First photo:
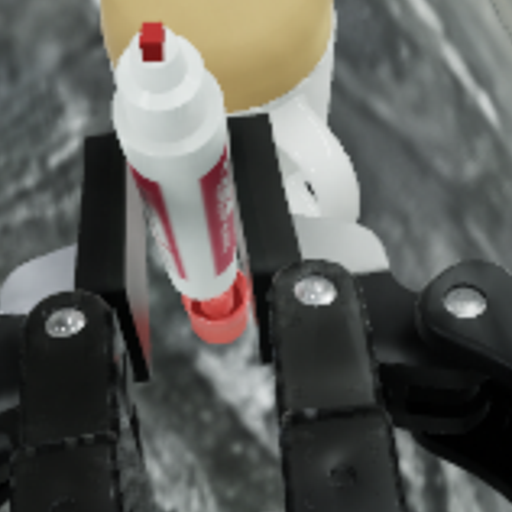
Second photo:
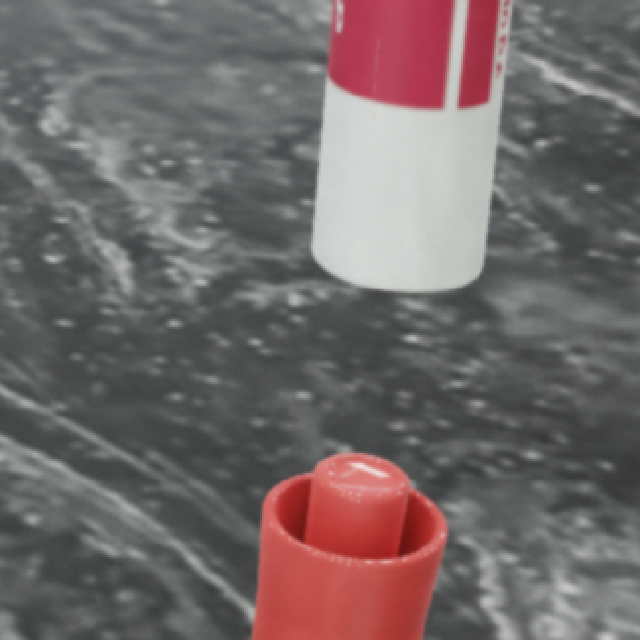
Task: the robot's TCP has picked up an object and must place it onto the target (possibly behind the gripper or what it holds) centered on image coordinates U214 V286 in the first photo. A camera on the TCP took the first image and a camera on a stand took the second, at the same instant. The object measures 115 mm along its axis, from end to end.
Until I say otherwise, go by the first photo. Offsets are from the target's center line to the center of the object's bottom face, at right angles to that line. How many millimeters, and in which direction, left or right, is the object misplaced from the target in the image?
2.0 mm, left
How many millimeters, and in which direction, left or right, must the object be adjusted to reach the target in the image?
2.0 mm, right
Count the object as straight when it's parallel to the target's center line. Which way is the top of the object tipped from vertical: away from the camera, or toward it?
toward
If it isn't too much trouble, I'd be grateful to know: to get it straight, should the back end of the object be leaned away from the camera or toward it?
Away
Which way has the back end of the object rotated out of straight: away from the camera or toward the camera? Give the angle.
Toward the camera, 6.4°
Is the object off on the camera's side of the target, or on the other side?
the camera's side
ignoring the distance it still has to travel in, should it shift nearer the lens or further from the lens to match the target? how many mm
further from the lens, 2.9 mm
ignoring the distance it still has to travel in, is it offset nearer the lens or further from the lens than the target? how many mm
nearer the lens, 2.9 mm
